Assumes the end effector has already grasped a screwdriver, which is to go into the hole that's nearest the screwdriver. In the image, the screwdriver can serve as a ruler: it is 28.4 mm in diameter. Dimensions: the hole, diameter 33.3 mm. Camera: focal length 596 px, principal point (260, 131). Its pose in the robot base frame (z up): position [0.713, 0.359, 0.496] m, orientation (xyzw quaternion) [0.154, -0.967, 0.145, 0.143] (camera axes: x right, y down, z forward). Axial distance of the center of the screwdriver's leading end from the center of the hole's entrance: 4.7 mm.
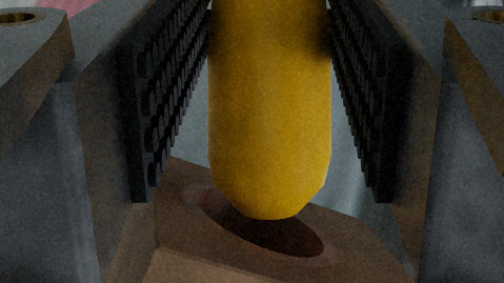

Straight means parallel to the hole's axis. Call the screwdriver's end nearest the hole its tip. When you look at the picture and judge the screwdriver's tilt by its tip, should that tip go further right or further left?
The tip should go further left.
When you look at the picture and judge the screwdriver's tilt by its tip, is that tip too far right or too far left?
The tip is too far right.
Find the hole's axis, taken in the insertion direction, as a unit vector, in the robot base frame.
[0.00, 0.87, -0.50]
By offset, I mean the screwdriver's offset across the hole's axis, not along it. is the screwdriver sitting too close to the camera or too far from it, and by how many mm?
too close to the camera, 4 mm
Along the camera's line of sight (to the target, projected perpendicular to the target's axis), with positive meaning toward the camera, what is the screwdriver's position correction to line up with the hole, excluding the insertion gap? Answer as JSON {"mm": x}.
{"mm": -4}
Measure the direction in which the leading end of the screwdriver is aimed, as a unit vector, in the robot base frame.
[-0.40, 0.82, -0.42]
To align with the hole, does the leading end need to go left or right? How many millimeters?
1 mm left
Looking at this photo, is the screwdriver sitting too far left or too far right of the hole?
It's sitting too far right.
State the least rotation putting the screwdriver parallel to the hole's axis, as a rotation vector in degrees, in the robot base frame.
[-3, -12, -20]
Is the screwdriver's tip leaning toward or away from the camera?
It's leaning away from the camera.
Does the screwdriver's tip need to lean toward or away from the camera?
It needs to lean toward the camera.
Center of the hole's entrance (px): (260, 220)
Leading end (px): (269, 209)
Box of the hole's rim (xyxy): [196, 188, 323, 257]
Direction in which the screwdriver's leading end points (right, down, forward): [0.02, 0.98, 0.21]
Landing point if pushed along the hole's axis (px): (261, 226)
